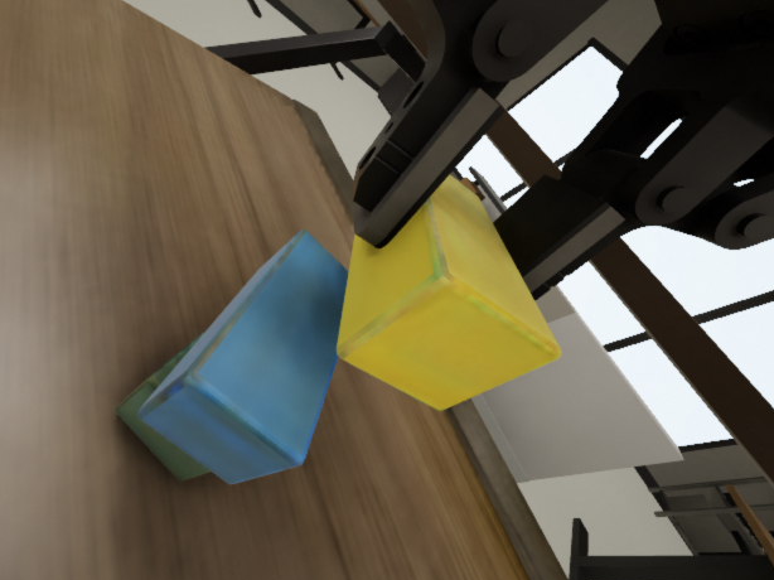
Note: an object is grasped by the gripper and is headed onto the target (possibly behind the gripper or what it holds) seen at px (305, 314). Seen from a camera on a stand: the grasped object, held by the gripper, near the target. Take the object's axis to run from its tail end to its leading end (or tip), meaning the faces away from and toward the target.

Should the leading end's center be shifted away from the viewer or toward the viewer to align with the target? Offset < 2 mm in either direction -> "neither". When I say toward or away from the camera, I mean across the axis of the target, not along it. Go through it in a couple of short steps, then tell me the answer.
Leading end at (389, 286), target at (305, 314)
Gap along the axis ≈ 15.1 mm
Pushed straight on, it lands at (353, 308)
Its miss has a component of 43.2 px away from the viewer
Scale that way ≈ 2.17 px/mm
Offset = 43.2 / 2.17 = 19.9 mm
Answer: toward
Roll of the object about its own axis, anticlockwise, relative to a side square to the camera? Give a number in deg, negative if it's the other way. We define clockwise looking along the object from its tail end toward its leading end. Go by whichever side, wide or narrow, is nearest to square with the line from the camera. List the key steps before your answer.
Across its leading end, its midline runs from (348, 261) to (427, 310)
Square to the camera, that would run from (357, 249) to (424, 327)
So it's rolled about 31° anticlockwise
Answer: 31
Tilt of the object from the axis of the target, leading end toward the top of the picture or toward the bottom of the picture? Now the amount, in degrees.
down, 7°
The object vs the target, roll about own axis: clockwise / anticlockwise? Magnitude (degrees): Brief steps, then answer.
Across its leading end, its midline runs from (348, 261) to (427, 310)
Matched to the target, that would run from (350, 256) to (427, 315)
So it's rolled about 9° anticlockwise
Answer: anticlockwise, 9°
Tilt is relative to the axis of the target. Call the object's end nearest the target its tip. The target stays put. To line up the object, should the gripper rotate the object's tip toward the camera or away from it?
Rotate the tip 4° toward the camera.
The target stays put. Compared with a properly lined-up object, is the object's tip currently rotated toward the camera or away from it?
The tip is rotated 4° away from the camera.
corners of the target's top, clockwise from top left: (303, 225), (363, 284), (308, 470), (186, 375)
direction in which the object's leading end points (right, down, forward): [-0.55, 0.63, 0.54]
